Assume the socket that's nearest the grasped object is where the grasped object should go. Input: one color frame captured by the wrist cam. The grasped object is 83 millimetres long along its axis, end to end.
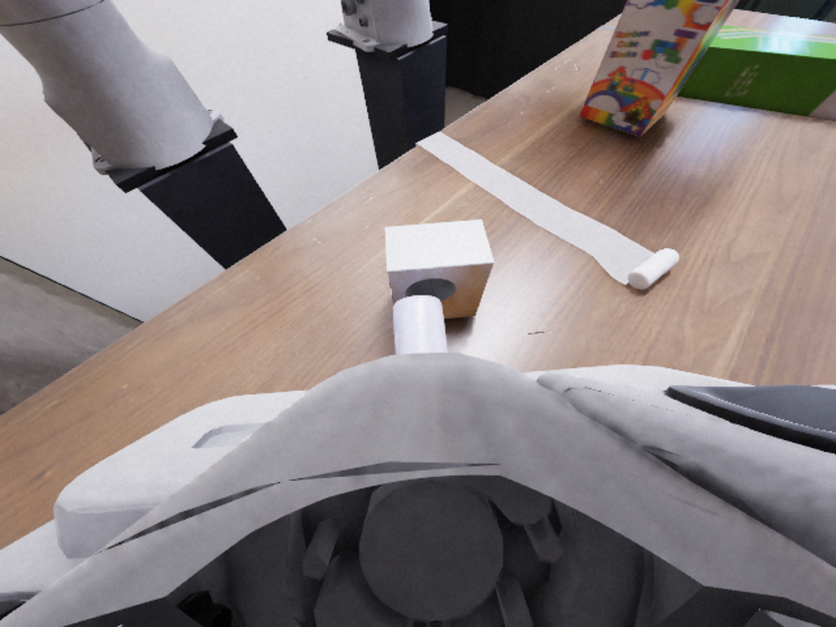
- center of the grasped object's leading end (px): (417, 304)
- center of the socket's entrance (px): (430, 291)
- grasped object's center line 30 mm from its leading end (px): (420, 344)
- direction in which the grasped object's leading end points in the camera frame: [-0.09, -0.90, 0.42]
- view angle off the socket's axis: 56°
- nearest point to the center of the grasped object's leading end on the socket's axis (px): (432, 302)
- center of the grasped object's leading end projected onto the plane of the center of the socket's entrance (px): (416, 293)
